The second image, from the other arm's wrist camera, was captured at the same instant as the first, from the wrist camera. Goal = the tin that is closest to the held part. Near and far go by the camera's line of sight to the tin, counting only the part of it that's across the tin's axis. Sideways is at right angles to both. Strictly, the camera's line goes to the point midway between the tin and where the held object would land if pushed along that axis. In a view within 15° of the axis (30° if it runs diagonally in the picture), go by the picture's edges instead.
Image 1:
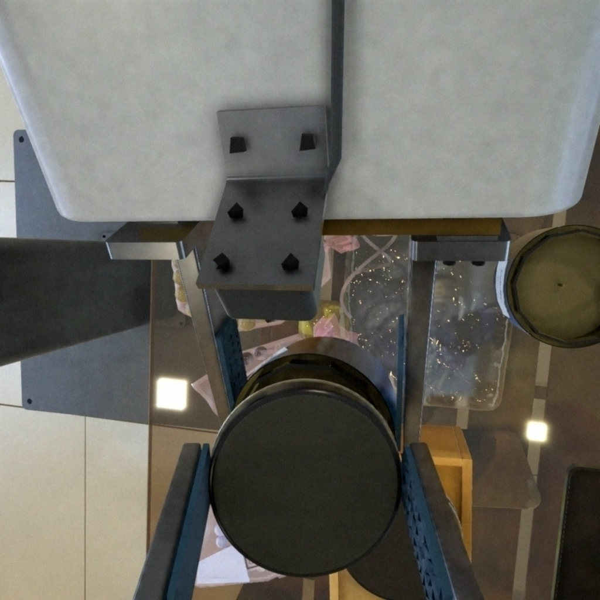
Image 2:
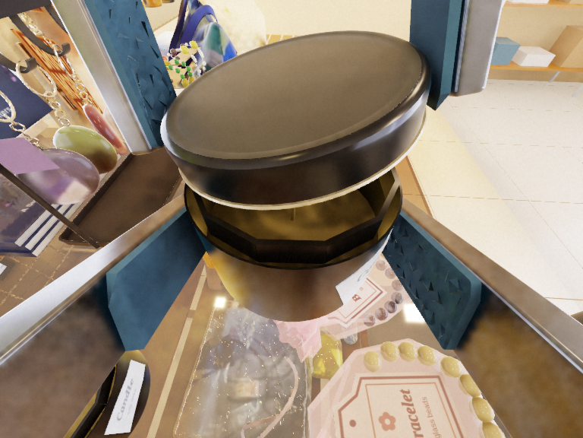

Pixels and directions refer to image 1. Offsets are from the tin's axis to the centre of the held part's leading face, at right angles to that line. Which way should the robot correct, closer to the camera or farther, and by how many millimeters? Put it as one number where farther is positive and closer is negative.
-7 mm
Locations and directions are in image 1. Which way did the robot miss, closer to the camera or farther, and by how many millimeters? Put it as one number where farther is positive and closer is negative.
+7 mm
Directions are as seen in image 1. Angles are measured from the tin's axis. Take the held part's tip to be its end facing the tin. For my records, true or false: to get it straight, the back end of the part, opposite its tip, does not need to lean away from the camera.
False
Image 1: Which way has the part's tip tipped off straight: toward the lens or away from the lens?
Away from the lens, by 6.6°.
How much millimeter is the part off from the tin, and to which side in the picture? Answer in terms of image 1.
4 mm to the right
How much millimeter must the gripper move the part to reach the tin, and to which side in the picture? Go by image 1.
4 mm to the left
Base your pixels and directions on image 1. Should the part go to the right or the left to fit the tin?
It should go to the left.
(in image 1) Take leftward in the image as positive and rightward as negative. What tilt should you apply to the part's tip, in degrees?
-10.6°
